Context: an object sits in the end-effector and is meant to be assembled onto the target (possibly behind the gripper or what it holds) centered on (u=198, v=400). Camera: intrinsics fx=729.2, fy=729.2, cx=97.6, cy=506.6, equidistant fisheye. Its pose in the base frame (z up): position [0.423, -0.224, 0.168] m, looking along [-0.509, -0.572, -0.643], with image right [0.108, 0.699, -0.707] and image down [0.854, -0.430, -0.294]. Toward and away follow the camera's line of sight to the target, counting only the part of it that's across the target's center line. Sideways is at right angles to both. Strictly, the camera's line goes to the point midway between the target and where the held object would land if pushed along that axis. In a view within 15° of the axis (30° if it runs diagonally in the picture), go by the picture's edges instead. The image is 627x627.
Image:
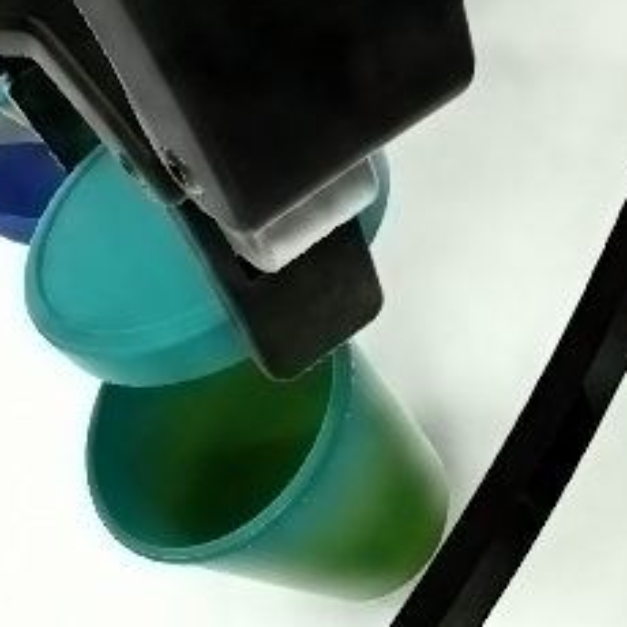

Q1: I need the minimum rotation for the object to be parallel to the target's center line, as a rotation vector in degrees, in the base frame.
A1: [10, 3, 0]
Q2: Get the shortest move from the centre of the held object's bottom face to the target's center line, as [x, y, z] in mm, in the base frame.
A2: [17.9, -23.0, 0.0]
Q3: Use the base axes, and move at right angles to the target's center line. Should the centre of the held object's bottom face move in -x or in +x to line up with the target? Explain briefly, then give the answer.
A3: Move down in the image ≈ 28.5 mm, along [0.44, -0.90, 0.00]
Move away from the camera ≈ -6.0 mm, along [-0.90, -0.44, 0.00]
x: 28.5 × 0.44 + -6.0 × -0.9 = 17.9 mm
Final answer: +x
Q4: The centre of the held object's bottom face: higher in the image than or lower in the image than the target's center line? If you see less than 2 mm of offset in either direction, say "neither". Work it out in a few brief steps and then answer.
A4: Leading end at (205, 223), target at (198, 400)
Gap along the axis ≈ 20.5 mm
Pushed straight on, it lands at (267, 278)
Its miss has a component of 139.6 px up in the image
Scale that way ≈ 4.9 px/mm
Offset = 139.6 / 4.9 = 28.5 mm
Final answer: higher
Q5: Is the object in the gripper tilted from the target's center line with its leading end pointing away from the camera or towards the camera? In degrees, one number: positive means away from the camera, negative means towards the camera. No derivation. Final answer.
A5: 2
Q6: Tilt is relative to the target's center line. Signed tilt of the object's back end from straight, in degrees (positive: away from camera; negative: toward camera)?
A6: -2°
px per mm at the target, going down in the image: 4.9
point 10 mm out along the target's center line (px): (166, 380)
